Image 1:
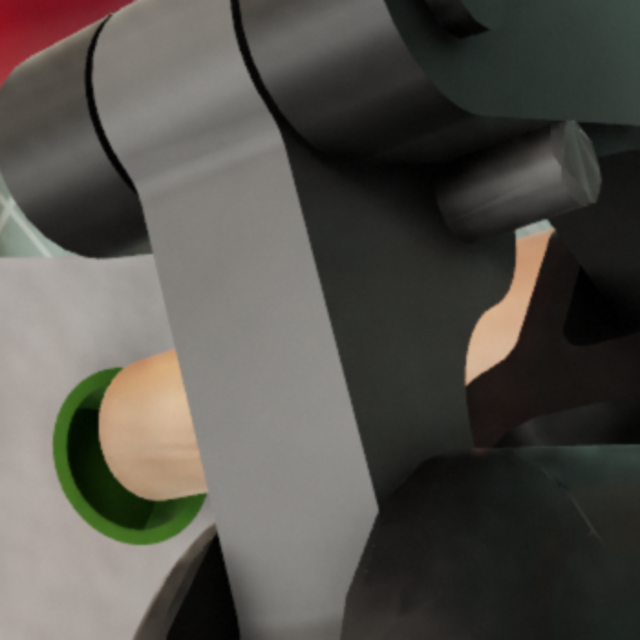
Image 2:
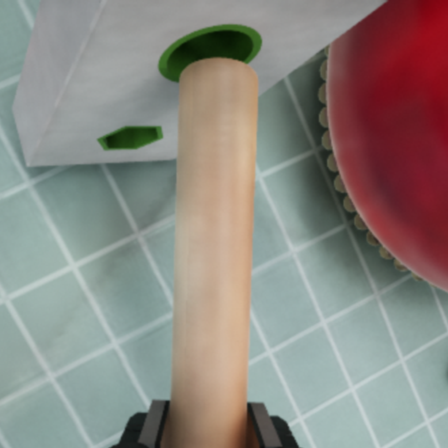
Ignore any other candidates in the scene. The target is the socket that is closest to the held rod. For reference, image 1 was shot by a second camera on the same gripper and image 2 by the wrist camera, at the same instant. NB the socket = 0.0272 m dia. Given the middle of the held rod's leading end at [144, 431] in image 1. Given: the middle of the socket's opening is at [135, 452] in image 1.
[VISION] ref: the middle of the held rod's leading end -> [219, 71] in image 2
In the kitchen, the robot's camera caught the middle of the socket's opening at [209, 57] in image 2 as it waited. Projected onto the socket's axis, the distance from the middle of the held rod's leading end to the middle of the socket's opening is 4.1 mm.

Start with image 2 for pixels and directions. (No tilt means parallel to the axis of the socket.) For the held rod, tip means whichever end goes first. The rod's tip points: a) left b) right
b
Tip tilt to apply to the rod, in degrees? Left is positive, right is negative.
+13°
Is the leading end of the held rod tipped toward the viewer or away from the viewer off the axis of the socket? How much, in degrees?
Toward, 1°
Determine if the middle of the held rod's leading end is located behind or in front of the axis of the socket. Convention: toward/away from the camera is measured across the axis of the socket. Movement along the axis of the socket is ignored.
Behind
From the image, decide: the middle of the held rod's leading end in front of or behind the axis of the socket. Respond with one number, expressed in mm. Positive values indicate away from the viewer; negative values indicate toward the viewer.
1.8
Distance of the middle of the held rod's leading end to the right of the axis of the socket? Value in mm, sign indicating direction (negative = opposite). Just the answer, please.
2.0
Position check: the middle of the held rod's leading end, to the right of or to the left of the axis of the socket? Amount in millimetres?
Right, 2.0 mm
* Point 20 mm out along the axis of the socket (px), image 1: [197, 415]
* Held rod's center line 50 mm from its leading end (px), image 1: [363, 375]
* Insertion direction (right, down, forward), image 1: [-0.66, 0.48, 0.58]
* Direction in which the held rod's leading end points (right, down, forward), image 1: [-0.80, 0.31, 0.51]
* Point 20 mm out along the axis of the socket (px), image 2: [222, 124]
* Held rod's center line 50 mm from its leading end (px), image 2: [213, 235]
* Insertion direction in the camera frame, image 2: [-0.20, -0.97, -0.13]
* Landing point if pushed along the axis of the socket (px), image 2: [216, 58]
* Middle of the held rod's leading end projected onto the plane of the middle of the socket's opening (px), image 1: [132, 438]
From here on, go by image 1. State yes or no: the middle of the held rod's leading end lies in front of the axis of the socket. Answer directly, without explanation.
No
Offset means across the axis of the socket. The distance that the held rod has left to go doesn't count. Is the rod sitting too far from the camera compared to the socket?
Yes
